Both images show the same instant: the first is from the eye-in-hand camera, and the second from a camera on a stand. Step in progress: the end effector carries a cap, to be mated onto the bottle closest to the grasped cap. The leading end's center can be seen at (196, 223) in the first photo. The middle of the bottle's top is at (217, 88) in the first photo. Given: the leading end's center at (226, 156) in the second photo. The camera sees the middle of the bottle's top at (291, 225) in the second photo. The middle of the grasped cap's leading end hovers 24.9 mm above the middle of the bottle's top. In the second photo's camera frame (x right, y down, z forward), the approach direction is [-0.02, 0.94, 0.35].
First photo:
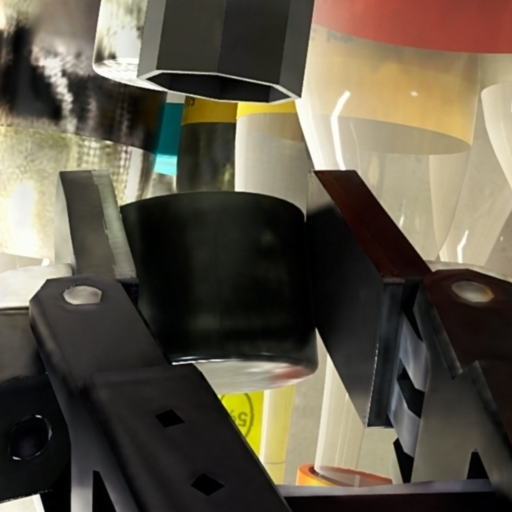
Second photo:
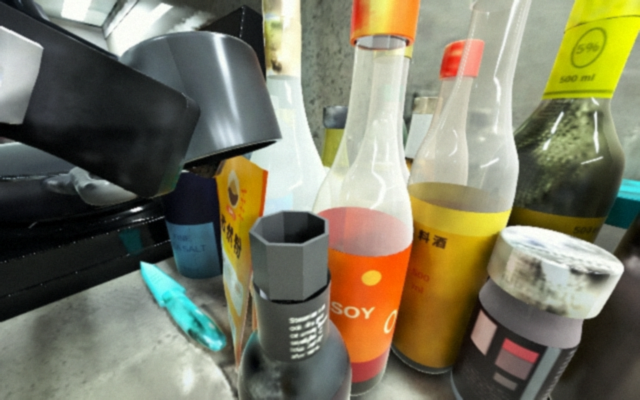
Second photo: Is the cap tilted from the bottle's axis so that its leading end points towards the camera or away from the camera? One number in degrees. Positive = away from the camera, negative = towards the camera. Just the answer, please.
-12
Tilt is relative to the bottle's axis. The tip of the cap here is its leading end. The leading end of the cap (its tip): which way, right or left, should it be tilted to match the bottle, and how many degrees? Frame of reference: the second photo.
Left, 15°
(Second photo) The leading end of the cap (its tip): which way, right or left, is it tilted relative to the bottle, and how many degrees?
Right, 15°
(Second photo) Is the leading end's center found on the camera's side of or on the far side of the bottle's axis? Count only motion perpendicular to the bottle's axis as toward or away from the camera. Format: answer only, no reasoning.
Camera's side
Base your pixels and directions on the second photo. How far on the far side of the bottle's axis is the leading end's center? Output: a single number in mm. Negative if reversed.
-1.4
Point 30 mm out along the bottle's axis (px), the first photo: (192, 258)
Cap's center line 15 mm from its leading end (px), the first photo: (204, 318)
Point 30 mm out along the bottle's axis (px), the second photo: (288, 137)
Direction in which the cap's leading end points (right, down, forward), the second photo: [0.27, 0.94, 0.22]
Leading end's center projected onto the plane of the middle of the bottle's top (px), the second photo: (236, 232)
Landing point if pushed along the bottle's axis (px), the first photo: (218, 68)
